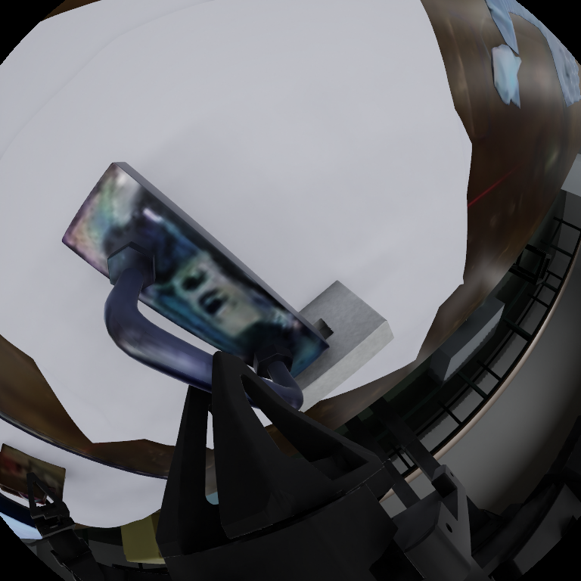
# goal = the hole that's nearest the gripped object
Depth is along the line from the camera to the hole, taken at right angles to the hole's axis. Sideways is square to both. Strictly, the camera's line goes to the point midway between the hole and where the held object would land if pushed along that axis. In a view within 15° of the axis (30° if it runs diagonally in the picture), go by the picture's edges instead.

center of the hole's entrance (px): (305, 343)
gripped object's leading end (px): (303, 358)
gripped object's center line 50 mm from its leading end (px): (263, 332)
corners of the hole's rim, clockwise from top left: (279, 352), (321, 317), (334, 332), (288, 369)
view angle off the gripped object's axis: 43°
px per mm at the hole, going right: 1.1
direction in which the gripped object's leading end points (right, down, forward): [0.61, 0.54, 0.58]
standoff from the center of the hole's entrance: 5.3 mm
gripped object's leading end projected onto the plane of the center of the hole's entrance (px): (306, 360)

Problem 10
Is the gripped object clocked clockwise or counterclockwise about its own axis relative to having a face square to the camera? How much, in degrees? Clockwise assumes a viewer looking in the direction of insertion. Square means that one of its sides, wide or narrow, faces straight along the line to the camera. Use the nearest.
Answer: clockwise, 21°

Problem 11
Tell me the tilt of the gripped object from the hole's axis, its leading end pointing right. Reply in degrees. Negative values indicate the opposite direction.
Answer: 7

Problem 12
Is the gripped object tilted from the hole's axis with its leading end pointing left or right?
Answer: right

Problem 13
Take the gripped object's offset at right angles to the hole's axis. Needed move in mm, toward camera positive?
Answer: -15.6 mm
